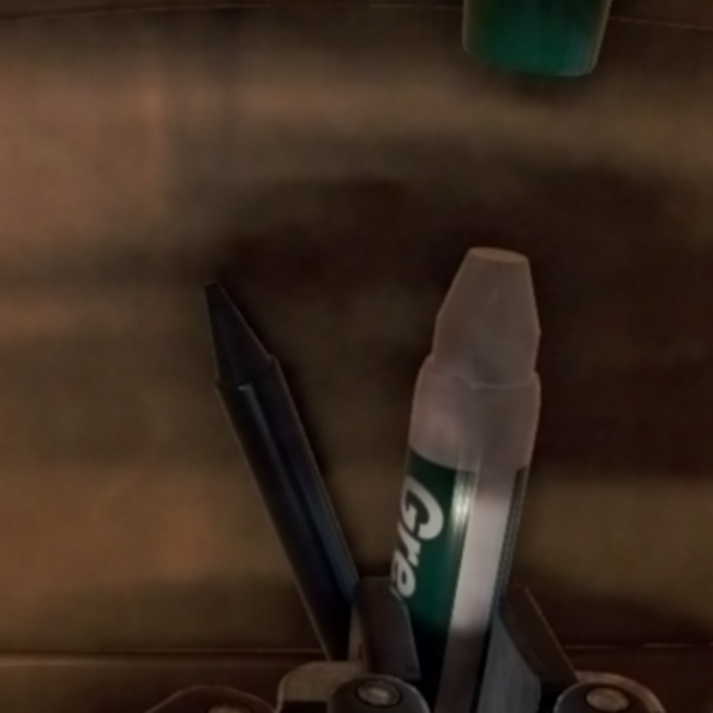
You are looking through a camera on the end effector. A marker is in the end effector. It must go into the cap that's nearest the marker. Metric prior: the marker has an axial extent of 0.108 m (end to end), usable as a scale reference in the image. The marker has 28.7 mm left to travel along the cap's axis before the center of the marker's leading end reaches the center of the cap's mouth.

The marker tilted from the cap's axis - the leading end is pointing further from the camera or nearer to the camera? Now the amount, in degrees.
Further, 13°
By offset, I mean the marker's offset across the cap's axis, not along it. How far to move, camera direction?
2.7 mm toward the camera.
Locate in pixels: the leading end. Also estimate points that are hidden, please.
[498, 254]
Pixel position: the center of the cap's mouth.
[528, 56]
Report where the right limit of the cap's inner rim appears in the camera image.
[587, 67]
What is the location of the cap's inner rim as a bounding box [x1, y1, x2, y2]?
[468, 41, 587, 74]
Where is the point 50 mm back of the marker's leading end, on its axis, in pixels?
[449, 574]
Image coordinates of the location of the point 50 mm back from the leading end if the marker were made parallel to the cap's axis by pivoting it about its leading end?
[448, 535]
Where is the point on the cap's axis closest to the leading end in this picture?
[496, 262]
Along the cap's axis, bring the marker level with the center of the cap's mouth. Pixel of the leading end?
[529, 52]
